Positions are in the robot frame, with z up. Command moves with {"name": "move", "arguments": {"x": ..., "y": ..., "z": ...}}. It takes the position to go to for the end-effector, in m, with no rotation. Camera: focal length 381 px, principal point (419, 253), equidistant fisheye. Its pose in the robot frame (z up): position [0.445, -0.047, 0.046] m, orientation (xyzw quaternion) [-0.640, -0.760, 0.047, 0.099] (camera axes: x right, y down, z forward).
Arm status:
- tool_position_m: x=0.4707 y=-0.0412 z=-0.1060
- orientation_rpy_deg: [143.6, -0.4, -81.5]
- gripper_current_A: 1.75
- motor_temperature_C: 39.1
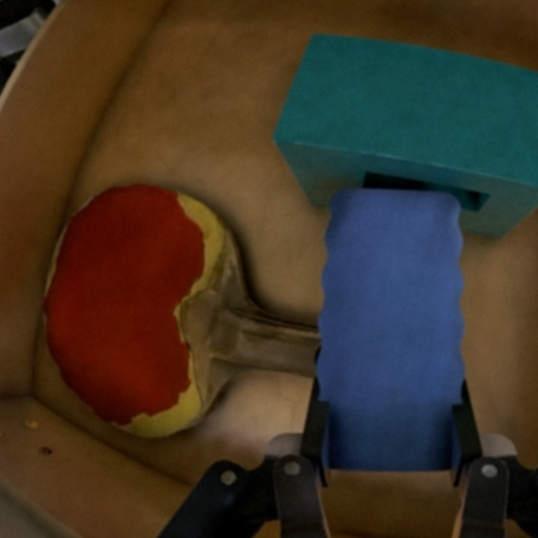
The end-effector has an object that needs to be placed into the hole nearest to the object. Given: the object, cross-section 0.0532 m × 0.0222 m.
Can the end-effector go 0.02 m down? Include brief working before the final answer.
Now at x=0.4707 y=-0.0412 z=-0.1060
Move by x=0.0000 y=0.0000 z=-0.0200
x: 0.4707 + 0.0000 = 0.4707
y: -0.0412 + 0.0000 = -0.0412
z: -0.1060 - 0.0200 = -0.1260
=> {"name": "move", "arguments": {"x": 0.4707, "y": -0.0412, "z": -0.1260}}
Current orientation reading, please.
[143.6, -0.4, -81.5]
